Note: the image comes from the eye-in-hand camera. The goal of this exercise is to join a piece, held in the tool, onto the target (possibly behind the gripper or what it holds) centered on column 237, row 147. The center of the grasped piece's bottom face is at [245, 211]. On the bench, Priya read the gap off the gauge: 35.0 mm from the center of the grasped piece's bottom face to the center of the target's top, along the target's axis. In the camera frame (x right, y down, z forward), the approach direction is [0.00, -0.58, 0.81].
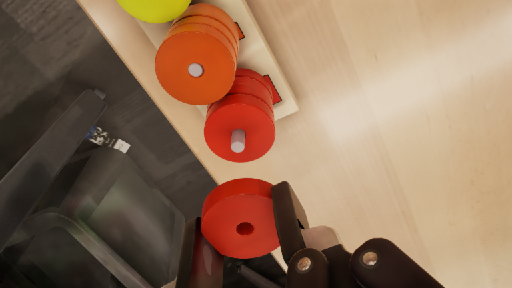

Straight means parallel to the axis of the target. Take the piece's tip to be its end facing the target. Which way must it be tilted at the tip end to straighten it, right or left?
right

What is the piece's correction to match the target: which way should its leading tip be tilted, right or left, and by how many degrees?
Right, 3 degrees

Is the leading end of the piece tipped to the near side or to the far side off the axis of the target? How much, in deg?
Far side, 3°

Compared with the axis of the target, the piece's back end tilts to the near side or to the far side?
Near side

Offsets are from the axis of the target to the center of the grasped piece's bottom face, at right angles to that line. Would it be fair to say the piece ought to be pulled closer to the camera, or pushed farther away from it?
pulled

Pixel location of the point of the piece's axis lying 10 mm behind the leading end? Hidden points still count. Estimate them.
[246, 228]

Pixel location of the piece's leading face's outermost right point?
[287, 211]

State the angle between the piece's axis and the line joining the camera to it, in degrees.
43°

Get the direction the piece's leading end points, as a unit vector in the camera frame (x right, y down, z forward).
[-0.06, -0.54, 0.84]

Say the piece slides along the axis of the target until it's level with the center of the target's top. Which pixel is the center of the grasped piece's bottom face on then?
[246, 160]

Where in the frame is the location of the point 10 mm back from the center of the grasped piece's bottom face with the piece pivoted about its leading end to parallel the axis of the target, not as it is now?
[244, 228]

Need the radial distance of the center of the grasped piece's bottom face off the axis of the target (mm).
9.6 mm
